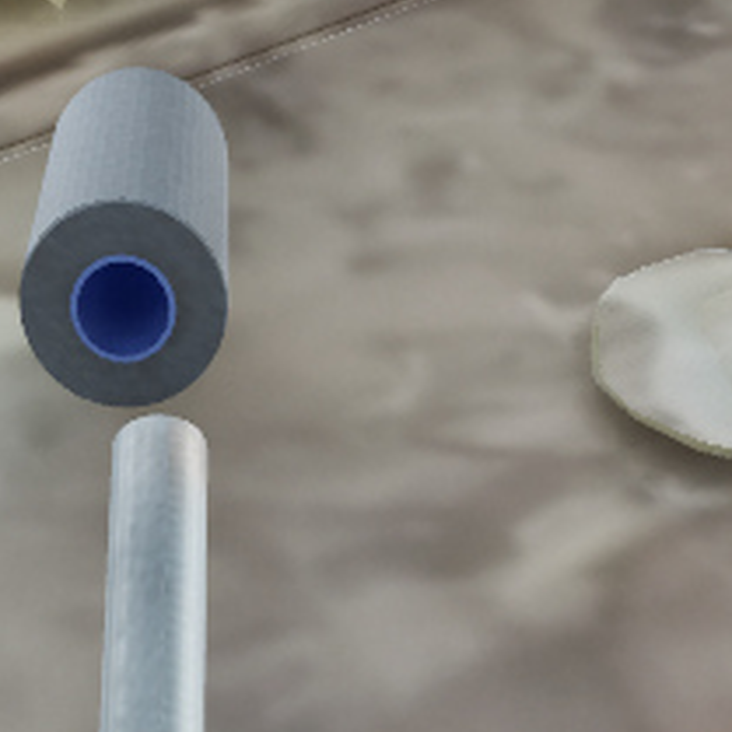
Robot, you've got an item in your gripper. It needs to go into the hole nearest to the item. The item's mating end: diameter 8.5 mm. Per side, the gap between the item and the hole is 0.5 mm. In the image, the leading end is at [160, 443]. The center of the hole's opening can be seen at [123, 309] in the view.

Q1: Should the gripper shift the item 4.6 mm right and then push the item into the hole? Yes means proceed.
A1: No. That move goes the wrong way. Tilt the item's rear end 19° closer to the camera, pivoting on its leading end. Shift the item 4.6 mm left. Then slide it straight in.
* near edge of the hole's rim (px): [127, 261]
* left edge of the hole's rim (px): [75, 304]
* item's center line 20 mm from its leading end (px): [154, 625]
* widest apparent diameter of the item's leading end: 94 px
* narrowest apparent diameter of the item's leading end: 70 px
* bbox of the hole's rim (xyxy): [76, 261, 169, 356]
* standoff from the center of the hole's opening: 27.9 mm
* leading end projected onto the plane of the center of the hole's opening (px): [168, 311]
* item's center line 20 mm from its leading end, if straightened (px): [152, 563]
